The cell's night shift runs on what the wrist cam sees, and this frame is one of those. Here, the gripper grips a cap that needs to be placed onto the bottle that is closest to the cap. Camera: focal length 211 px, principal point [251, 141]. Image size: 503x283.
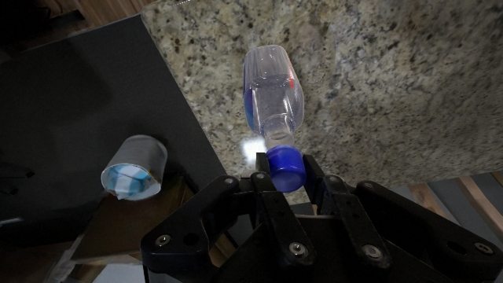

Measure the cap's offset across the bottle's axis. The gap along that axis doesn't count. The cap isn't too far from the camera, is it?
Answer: Yes, it is.
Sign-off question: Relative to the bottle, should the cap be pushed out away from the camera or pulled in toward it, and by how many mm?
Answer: In toward the camera, 2 mm
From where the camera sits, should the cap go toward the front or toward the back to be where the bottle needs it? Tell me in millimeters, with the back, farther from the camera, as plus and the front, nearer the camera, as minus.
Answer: -2 mm
